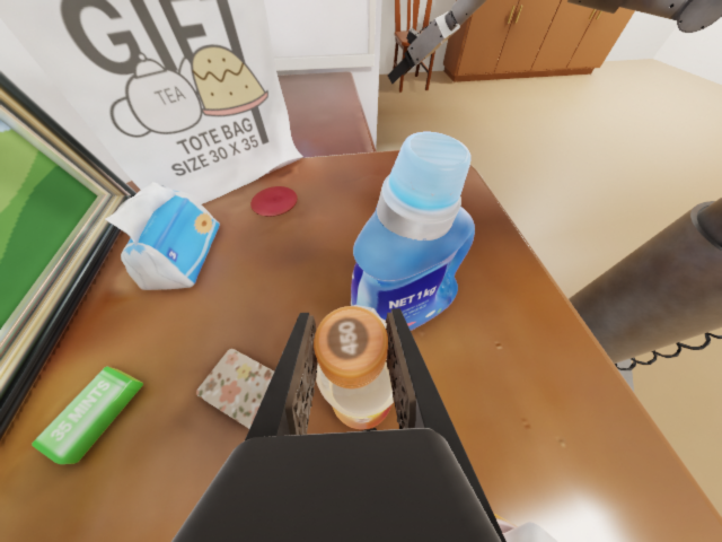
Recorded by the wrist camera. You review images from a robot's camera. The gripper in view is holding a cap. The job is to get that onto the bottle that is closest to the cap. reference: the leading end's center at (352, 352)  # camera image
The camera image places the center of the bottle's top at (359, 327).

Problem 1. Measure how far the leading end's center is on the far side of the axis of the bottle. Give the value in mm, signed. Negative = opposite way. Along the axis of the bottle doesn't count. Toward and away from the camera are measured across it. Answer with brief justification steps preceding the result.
Leading end at (352, 352), bottle at (359, 327)
Gap along the axis ≈ 4.3 mm
Pushed straight on, it lands at (352, 355)
Its miss has a component of 27.4 px toward the camera
Scale that way ≈ 1.94 px/mm
Offset = 27.4 / 1.94 = 14.1 mm
=> -14.1
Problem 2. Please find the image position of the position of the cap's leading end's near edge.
(354, 389)
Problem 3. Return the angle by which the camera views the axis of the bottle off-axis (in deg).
23 degrees
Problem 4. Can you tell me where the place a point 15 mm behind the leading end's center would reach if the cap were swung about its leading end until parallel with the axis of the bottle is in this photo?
(351, 341)
